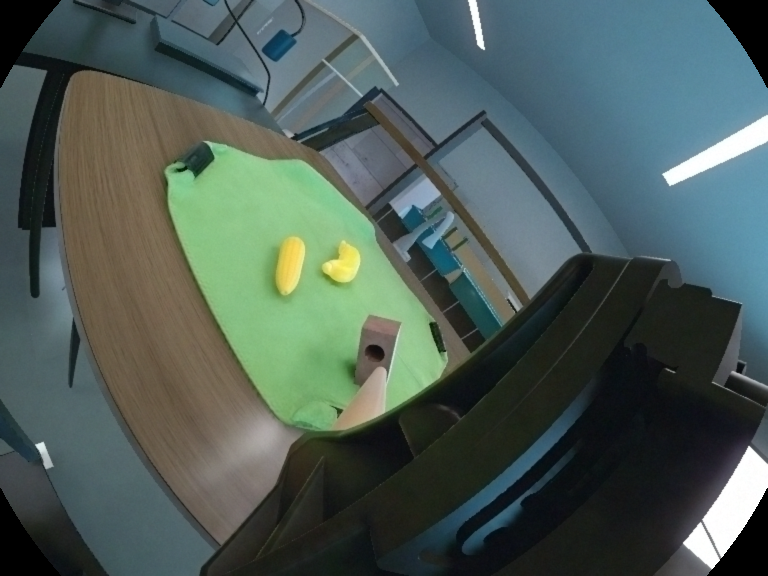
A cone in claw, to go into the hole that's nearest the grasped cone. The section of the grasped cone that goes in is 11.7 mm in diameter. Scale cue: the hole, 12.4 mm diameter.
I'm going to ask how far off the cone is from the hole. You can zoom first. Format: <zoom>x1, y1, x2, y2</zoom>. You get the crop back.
<zoom>340, 310, 470, 440</zoom>
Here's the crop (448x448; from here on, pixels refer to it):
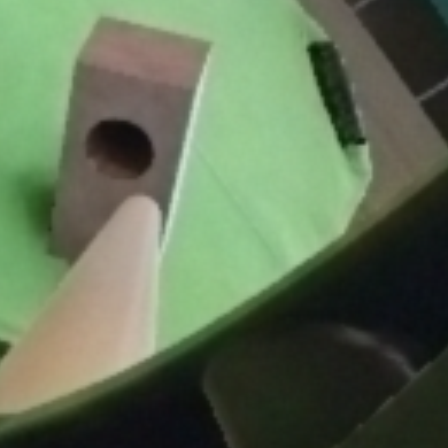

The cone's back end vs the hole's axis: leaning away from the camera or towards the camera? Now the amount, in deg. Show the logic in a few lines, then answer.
Leading end at [144, 200]
30 mm back along its center line: [84, 363]
If it were straight, that would be at [98, 328]
The difference has a component of 43.4 px away from the camera
At about 5.29 px/mm, that's 43.4 / 5.29 = 8.2 mm
Its back end leans asin(8.2 / 30) = 16° that way, so its leading end points towards the camera
Final answer: 16° away

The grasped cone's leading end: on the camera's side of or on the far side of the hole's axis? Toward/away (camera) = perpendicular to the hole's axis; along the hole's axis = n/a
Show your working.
Leading end at [144, 200], hole at [119, 149]
Gap along the axis ≈ 21.3 mm
Pushed straight in, it lands at [169, 130]
Its miss has a component of 35.8 px towards the camera
Scale that way ≈ 4.86 px/mm
Offset = 35.8 / 4.86 = 7.4 mm
Final answer: camera's side

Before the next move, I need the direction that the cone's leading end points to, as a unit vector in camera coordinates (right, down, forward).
[0.27, -0.55, 0.79]
